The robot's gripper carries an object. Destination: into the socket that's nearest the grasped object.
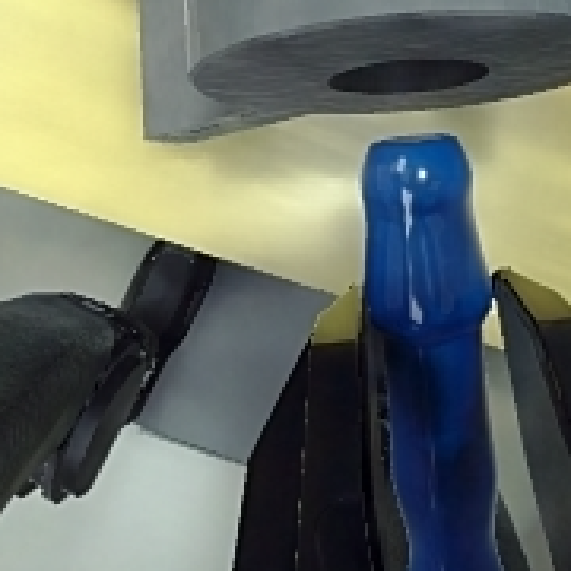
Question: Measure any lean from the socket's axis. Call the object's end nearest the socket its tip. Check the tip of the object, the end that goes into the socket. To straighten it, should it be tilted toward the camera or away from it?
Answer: Away from it
